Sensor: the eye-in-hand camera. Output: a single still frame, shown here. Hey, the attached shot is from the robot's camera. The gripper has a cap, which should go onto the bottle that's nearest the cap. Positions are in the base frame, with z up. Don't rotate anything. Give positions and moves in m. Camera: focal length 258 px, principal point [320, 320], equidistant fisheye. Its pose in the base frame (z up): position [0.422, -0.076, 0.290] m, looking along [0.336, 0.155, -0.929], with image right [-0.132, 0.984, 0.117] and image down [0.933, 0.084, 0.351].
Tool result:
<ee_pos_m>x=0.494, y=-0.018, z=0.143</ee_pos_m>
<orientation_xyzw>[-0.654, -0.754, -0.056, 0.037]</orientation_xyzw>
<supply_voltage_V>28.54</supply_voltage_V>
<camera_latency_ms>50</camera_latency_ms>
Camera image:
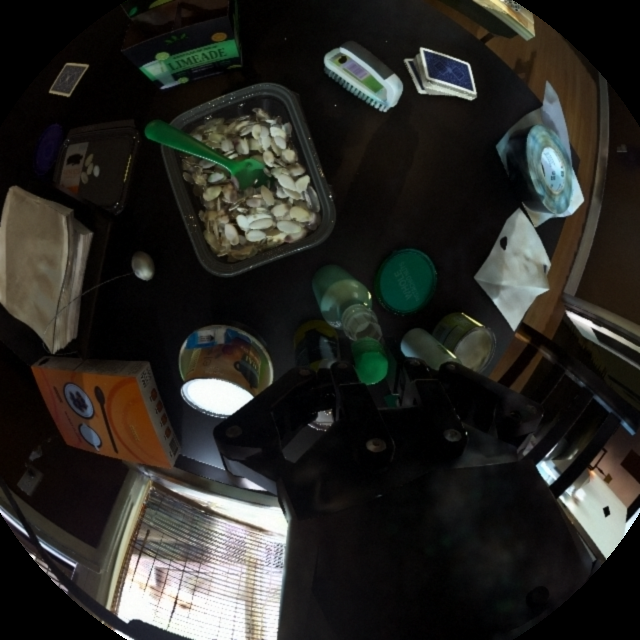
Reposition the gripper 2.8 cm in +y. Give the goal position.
x=0.494, y=0.010, z=0.143
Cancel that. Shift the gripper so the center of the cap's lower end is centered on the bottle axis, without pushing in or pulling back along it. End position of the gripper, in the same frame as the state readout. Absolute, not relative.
x=0.482, y=-0.017, z=0.143
